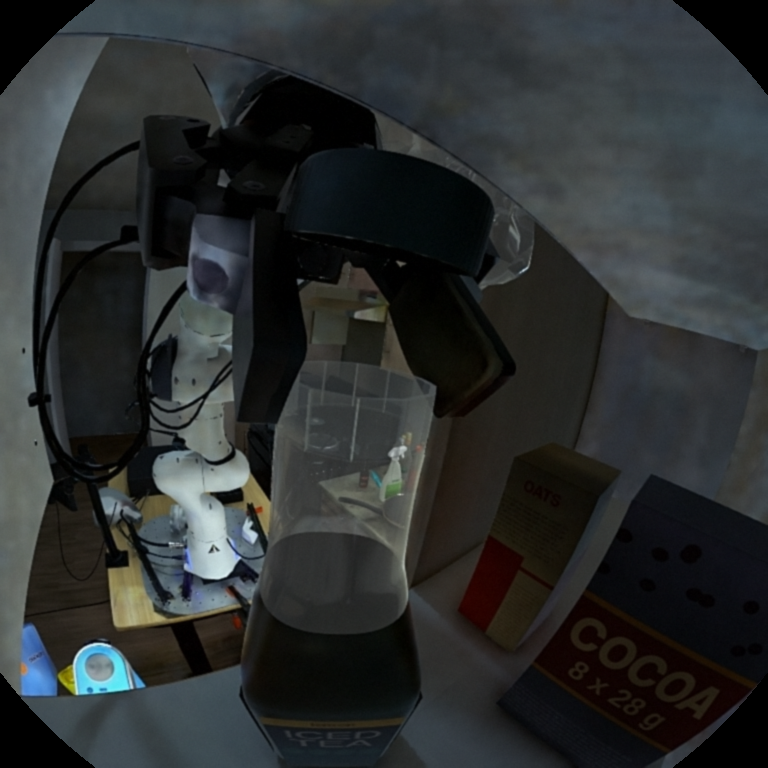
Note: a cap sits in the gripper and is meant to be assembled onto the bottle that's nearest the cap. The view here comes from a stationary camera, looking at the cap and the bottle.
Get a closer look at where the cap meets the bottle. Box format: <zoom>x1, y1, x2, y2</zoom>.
<zoom>190, 30, 570, 410</zoom>
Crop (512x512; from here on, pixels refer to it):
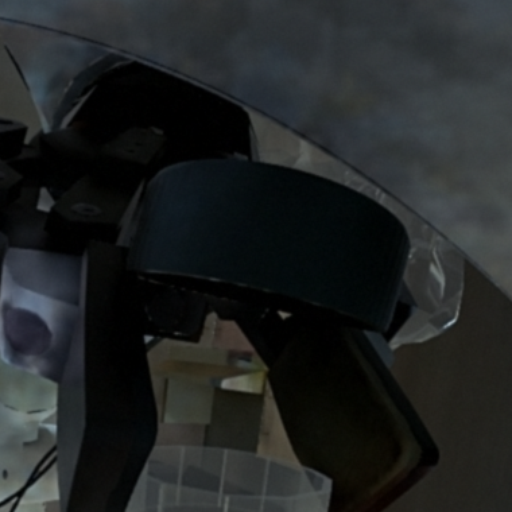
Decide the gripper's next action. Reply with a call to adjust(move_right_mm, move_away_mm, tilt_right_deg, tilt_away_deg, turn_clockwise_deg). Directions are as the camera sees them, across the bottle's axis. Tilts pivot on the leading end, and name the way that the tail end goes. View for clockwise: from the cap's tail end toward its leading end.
adjust(-1.0, 2.1, -5, 6, 0)
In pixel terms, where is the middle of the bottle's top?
[226, 466]
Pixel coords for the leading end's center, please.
[256, 300]
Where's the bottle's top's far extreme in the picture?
[229, 448]
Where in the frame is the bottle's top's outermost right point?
[331, 480]
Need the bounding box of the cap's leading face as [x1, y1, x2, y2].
[125, 271, 387, 334]
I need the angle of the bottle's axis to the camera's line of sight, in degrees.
78
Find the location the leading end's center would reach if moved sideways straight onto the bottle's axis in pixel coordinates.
[249, 301]
